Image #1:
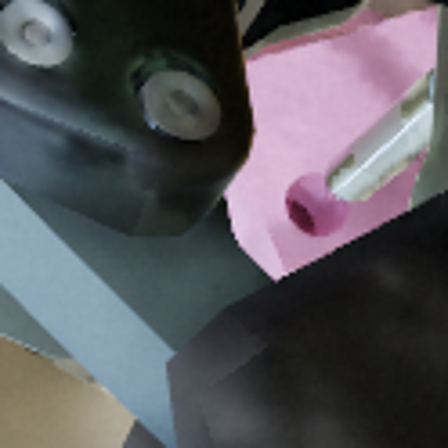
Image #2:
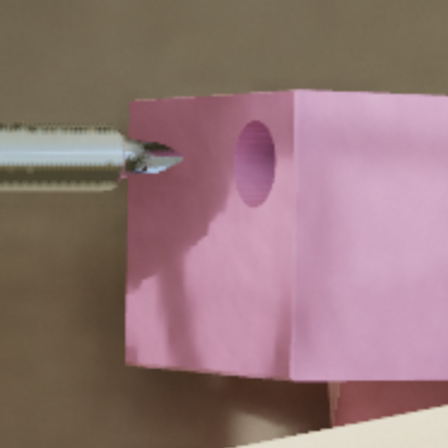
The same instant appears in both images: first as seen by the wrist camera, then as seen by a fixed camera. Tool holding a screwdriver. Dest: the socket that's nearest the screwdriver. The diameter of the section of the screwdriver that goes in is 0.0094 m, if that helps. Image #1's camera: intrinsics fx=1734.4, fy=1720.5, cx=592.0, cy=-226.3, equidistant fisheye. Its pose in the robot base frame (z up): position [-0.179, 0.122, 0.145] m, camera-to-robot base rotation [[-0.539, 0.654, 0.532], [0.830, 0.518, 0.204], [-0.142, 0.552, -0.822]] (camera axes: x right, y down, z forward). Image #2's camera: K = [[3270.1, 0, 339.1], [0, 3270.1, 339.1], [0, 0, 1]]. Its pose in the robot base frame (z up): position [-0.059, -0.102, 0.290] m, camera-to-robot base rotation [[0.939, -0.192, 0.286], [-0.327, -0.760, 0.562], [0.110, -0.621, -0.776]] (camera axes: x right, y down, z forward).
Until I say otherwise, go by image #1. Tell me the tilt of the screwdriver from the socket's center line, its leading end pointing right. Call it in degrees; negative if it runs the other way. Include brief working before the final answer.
Leading end at (329, 194)
30 mm back along its center line: (389, 144)
If it were straight, that would be at (392, 148)
The difference has a component of 3.5 px left
At about 5.69 px/mm, that's 3.5 / 5.69 = 0.6 mm
Its tail end leans asin(0.6 / 30) = 1° that way, so its leading end points right
Answer: 1
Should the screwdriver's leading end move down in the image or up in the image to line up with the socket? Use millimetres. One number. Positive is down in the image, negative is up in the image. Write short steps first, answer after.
Leading end at (329, 194), socket at (317, 204)
Gap along the axis ≈ 13.3 mm
Pushed straight in, it lands at (305, 212)
Its miss has a component of 9.8 px down in the image
Scale that way ≈ 5.03 px/mm
Offset = 9.8 / 5.03 = 1.9 mm
Answer: -1.9
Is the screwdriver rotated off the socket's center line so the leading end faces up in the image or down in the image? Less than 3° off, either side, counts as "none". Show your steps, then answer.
Leading end at (329, 194)
30 mm back along its center line: (389, 144)
If it were straight, that would be at (392, 148)
The difference has a component of 3.0 px up in the image
At about 5.63 px/mm, that's 3.0 / 5.63 = 0.5 mm
Its tail end leans asin(0.5 / 30) = 1° that way, so its leading end points down in the image
Answer: none
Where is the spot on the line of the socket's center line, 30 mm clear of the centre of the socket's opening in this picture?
(376, 161)
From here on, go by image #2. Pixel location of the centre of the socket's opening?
(254, 164)
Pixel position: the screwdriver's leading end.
(181, 157)
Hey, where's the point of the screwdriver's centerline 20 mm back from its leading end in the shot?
(53, 156)
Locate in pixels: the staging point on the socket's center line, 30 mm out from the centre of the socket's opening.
(66, 158)
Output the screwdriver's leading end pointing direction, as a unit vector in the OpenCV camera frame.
[0.86, -0.03, 0.51]
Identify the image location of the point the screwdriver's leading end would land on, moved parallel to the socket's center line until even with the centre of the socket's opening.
(264, 159)
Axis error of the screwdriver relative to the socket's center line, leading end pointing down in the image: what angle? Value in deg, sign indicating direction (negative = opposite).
-1
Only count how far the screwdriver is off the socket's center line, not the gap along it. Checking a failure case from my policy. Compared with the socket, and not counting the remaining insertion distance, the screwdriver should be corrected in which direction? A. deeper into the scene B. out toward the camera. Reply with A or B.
A
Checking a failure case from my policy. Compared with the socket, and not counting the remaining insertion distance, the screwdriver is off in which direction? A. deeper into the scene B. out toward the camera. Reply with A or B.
B
